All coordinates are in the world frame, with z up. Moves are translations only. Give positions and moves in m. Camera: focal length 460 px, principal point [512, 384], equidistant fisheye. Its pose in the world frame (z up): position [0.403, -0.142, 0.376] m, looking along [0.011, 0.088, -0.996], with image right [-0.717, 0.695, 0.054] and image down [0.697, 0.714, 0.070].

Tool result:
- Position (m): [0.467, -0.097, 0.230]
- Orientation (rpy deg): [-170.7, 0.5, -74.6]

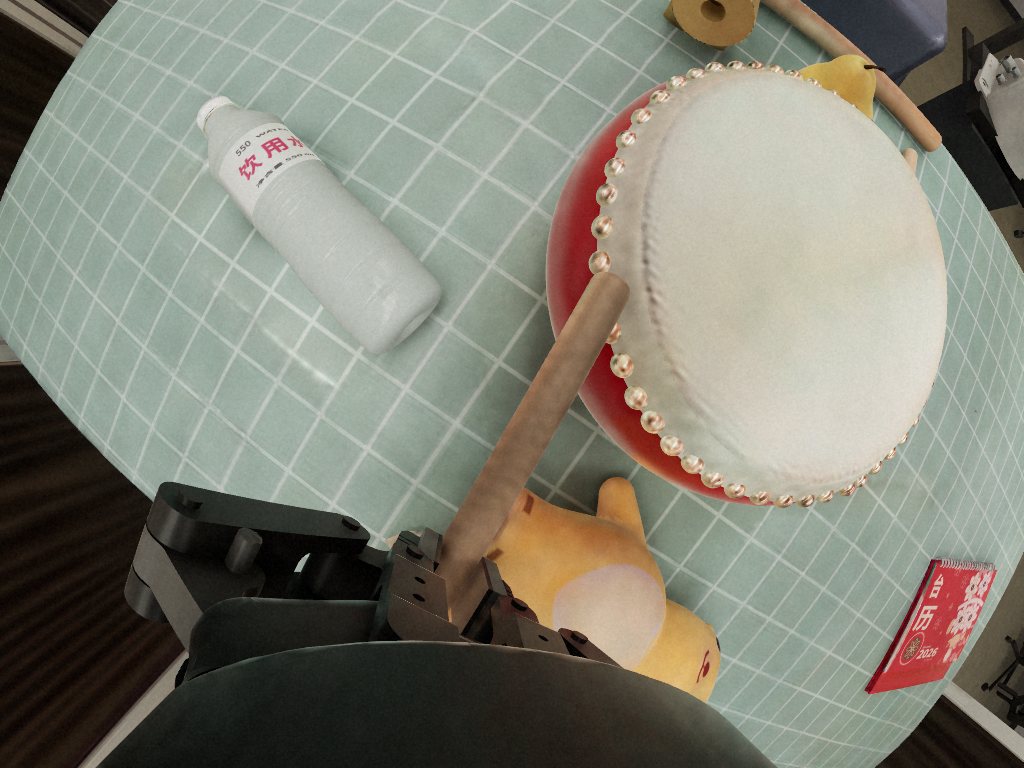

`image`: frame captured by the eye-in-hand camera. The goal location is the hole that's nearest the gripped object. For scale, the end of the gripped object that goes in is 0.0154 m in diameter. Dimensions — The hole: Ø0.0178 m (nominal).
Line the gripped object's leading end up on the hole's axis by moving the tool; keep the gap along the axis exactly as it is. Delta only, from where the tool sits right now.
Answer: [0.003, -0.008, -0.001]
